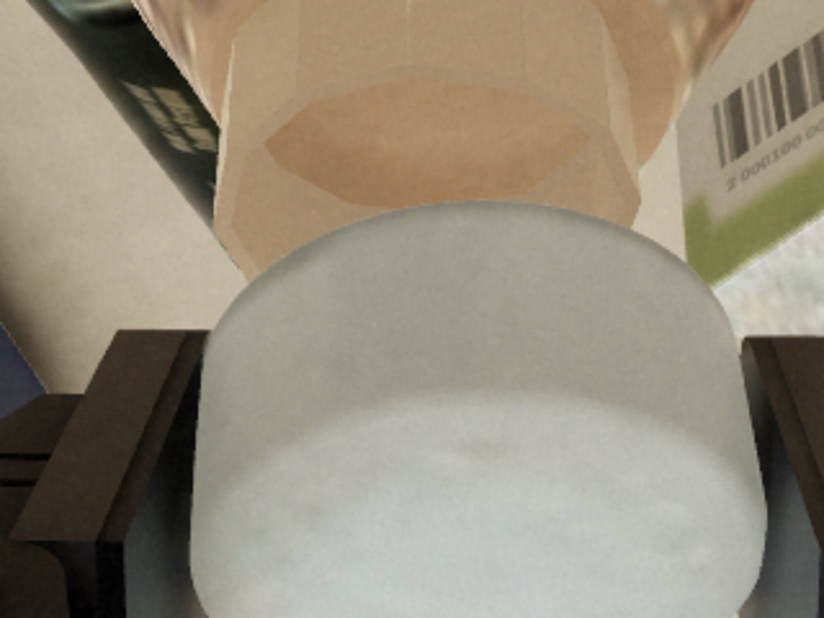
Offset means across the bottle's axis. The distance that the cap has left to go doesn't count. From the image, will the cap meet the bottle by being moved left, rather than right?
Yes
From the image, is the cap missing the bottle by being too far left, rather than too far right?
No
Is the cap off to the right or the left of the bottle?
It's off to the right.
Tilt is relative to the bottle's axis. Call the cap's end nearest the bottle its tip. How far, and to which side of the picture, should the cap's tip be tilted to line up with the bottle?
2° to the right
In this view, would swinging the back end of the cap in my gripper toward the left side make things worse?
No
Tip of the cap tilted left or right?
Left
